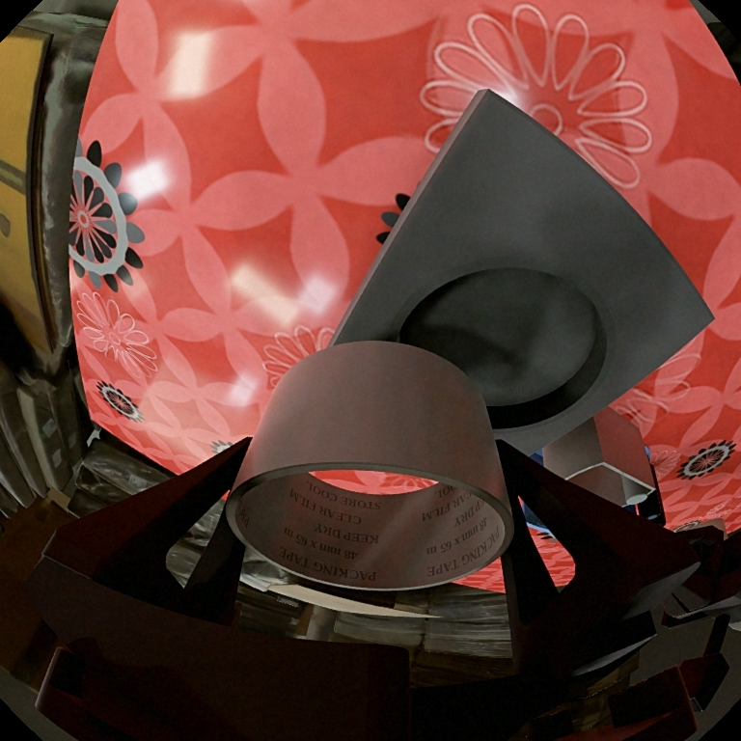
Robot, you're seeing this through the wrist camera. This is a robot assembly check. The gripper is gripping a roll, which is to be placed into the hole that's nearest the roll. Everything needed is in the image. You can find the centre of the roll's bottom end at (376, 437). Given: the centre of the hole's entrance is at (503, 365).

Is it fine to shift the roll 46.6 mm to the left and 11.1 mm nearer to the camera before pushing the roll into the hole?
Not yet. That move goes the wrong way. Tilt the roll's rear end 8° to the left and 10° further from the camera, pivoting on its leading end. Shift the roll 46.6 mm to the right and 11.1 mm nearer to the camera. Then push it straight in.
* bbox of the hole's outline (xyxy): [395, 268, 606, 428]
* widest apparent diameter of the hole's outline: 212 px
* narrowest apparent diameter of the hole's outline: 160 px
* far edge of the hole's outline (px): (488, 428)
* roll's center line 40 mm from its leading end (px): (368, 534)
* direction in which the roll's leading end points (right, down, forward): [0.07, -0.59, 0.81]
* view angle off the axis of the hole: 45°
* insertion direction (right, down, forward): [0.19, -0.71, 0.68]
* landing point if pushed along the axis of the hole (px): (389, 378)
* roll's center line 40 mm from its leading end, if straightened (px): (353, 540)
